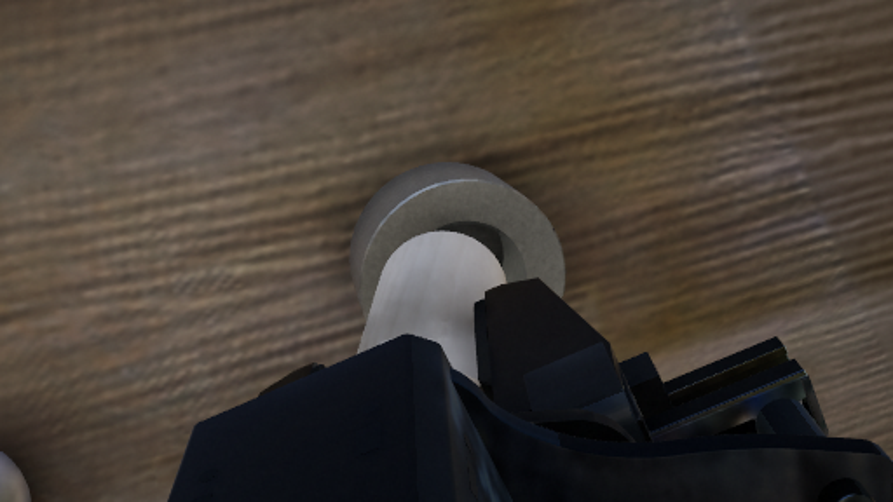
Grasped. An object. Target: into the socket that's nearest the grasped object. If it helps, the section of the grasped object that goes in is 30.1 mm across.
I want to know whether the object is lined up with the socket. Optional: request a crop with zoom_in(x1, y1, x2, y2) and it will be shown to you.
zoom_in(240, 120, 550, 430)
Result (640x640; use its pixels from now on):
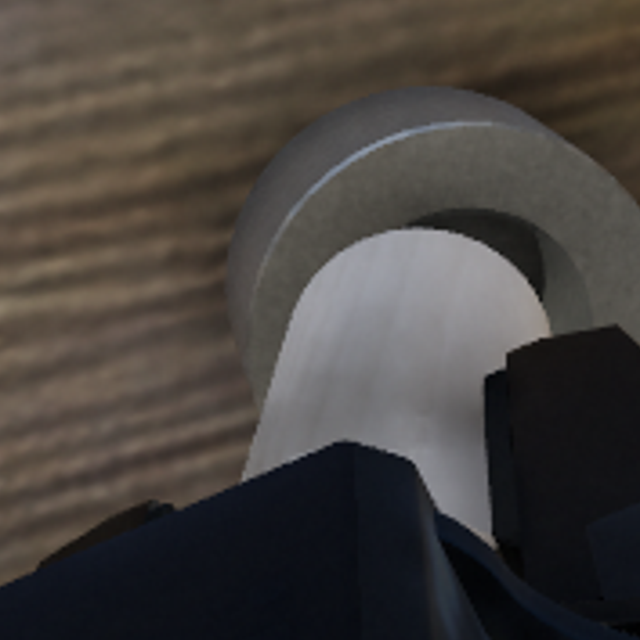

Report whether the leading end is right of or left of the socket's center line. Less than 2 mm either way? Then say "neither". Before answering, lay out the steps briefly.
Leading end at [419, 358], socket at [464, 336]
Gap along the axis ≈ 17.0 mm
Pushed straight in, it lands at [394, 320]
Its miss has a component of 70.7 px left
Scale that way ≈ 8.21 px/mm
Offset = 70.7 / 8.21 = 8.6 mm
So: left

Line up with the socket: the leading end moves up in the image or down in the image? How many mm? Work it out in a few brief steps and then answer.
Leading end at [419, 358], socket at [464, 336]
Gap along the axis ≈ 17.0 mm
Pushed straight in, it lands at [394, 320]
Its miss has a component of 19.5 px up in the image
Scale that way ≈ 8.01 px/mm
Offset = 19.5 / 8.01 = 2.4 mm
So: 2.4 mm down

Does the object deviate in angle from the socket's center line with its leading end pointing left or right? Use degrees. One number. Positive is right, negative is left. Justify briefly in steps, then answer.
Leading end at [419, 358]
30 mm back along its center line: [414, 441]
If it were straight, that would be at [472, 441]
The difference has a component of 57.0 px left
At about 10.05 px/mm, that's 57.0 / 10.05 = 5.7 mm
Its back end leans asin(5.7 / 30) = 11° that way, so its leading end points right
So: +11

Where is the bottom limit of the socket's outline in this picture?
[464, 462]

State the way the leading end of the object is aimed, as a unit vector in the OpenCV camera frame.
[0.01, -0.23, 0.97]
